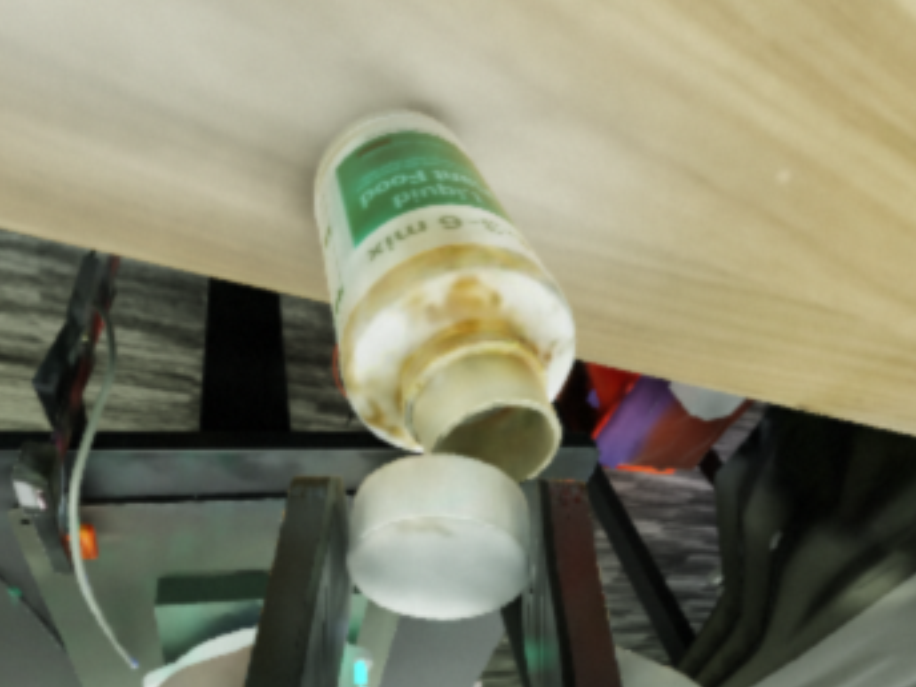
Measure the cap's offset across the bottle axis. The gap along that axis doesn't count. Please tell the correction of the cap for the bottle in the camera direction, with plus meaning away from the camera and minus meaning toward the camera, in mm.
-4.2 mm

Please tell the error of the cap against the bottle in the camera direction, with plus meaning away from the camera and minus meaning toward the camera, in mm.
+4.2 mm

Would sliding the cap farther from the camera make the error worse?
Yes

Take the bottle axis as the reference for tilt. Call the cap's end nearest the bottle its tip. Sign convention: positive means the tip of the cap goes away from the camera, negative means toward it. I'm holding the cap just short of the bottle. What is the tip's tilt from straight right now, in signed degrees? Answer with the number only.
5

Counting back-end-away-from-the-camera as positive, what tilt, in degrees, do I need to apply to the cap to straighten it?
5 degrees

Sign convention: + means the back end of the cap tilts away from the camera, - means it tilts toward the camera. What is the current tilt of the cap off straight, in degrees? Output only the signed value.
-5

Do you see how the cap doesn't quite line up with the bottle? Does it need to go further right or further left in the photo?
It needs to go further right.

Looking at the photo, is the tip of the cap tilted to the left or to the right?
To the right.
